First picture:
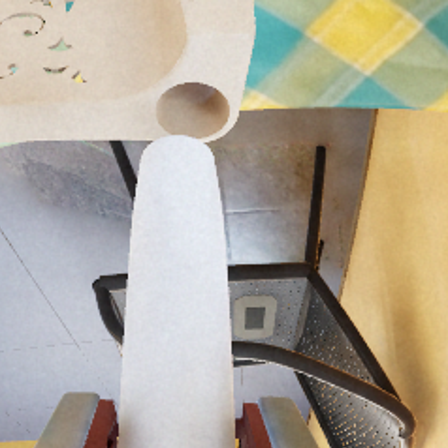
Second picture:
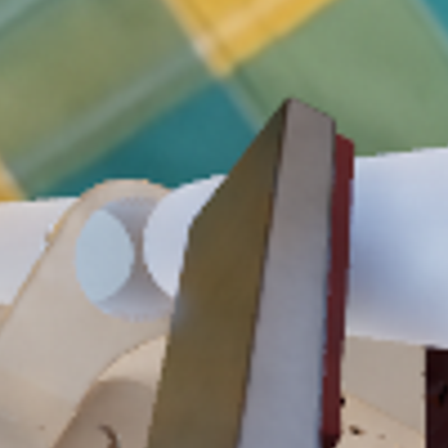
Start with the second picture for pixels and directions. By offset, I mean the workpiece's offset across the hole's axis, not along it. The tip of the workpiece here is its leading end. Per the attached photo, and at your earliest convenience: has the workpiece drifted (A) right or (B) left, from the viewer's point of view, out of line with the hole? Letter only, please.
A
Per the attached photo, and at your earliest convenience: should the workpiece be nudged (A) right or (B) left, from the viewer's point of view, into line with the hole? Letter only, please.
B
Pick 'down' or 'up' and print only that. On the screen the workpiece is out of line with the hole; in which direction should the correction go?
down
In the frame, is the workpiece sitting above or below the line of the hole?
Above
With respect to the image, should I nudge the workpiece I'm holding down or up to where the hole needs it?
down
